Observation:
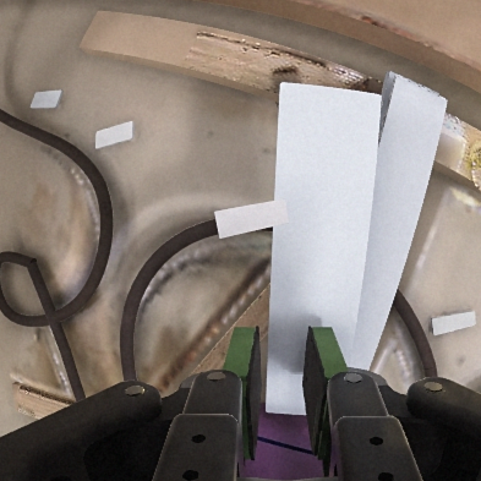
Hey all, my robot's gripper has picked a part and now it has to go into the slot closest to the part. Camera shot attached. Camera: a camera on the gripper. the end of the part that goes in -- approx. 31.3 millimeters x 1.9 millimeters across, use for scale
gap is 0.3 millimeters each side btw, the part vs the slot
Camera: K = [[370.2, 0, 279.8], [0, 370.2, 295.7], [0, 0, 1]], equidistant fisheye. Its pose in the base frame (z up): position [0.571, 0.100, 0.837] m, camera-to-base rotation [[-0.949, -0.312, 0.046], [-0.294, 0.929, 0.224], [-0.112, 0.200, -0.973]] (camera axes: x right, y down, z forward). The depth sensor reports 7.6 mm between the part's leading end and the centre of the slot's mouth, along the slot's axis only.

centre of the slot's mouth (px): (294, 448)
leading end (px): (302, 414)
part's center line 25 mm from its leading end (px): (307, 361)
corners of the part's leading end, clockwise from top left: (265, 411), (339, 414), (340, 417), (265, 413)
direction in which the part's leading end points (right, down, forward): [-0.05, 0.95, 0.31]
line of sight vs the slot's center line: 55.6 deg
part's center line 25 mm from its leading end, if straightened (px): (323, 361)
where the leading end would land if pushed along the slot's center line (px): (297, 429)
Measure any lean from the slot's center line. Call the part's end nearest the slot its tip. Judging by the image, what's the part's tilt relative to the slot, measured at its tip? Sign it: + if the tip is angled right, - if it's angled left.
12.8°
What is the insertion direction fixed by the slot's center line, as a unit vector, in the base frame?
[0.00, 1.00, 0.00]
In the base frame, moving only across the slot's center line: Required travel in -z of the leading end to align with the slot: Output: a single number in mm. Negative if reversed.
-14
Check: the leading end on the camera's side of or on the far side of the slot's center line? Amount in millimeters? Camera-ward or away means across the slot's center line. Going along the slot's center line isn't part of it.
14 mm to the far side
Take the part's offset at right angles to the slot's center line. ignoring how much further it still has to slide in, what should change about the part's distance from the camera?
make it closer
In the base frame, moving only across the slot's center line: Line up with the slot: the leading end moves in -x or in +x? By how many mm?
0 mm
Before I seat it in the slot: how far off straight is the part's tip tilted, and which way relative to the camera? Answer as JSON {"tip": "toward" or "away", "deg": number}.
{"tip": "away", "deg": 8.1}
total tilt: 15.1 deg
